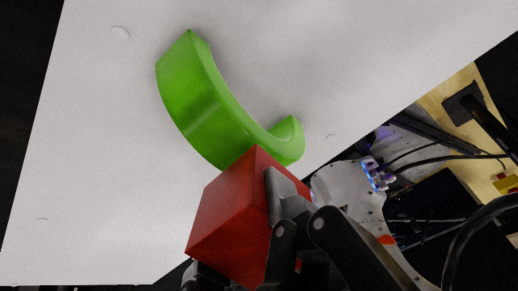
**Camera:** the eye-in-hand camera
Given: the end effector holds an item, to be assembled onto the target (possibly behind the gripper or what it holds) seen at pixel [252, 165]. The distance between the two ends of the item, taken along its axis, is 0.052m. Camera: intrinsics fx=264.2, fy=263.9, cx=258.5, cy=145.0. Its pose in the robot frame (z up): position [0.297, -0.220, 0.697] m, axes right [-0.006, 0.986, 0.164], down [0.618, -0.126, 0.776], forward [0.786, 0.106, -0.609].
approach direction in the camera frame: [-0.16, -0.78, 0.61]
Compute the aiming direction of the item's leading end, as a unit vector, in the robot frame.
[0.34, 0.17, -0.92]
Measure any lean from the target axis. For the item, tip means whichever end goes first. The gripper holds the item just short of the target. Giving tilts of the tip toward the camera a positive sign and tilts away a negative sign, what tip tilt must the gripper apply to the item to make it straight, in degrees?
+21°
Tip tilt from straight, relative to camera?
21° away from the camera.
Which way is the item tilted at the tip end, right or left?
Right
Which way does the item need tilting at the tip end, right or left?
Left
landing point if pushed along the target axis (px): (252, 164)
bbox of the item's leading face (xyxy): [203, 142, 309, 224]
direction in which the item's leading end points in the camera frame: [0.02, -0.53, 0.85]
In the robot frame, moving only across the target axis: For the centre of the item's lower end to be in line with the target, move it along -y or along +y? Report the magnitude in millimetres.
0 mm
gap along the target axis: 20 mm
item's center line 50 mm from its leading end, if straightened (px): (270, 265)
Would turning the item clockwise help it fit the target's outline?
Yes.
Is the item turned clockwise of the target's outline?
No.
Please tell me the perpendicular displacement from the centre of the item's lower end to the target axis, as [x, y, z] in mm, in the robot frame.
[2.1, -0.1, 0.0]
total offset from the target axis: 2 mm
